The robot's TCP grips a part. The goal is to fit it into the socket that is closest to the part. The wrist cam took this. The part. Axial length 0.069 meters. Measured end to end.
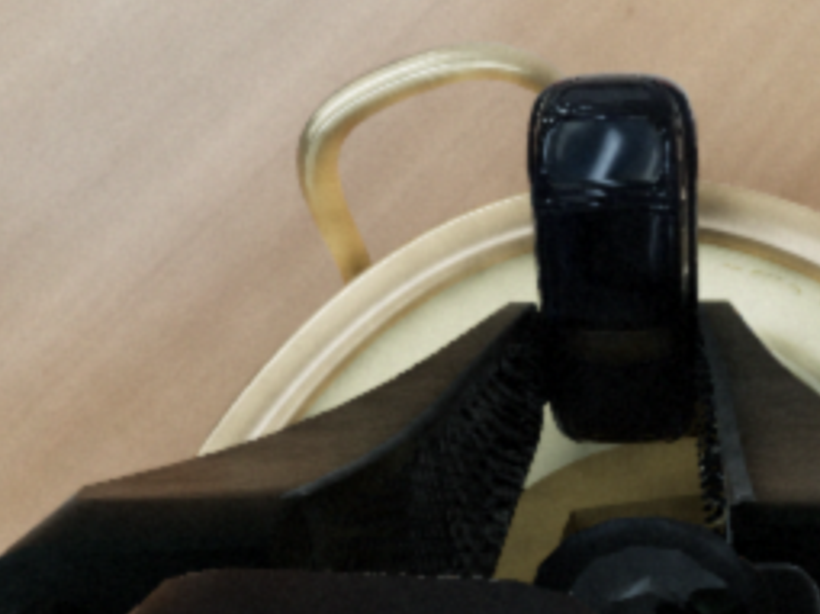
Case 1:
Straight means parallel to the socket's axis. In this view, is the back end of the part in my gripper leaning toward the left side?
No
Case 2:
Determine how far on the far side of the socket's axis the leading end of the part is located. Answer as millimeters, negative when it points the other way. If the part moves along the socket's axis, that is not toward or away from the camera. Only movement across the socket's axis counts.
-0.3
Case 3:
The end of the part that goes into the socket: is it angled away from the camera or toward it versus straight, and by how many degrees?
Away from the camera, 11.2°
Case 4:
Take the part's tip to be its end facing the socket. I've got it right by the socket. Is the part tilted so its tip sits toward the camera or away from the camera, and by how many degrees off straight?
Tip away from the camera, 11.2°
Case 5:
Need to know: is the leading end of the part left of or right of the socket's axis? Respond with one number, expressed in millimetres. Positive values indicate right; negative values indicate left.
0.7
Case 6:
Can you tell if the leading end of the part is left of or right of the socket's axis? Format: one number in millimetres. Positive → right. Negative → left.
0.7
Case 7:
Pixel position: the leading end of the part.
(627, 436)
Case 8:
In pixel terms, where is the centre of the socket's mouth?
(637, 525)
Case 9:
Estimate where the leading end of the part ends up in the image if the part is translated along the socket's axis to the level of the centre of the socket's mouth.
(641, 525)
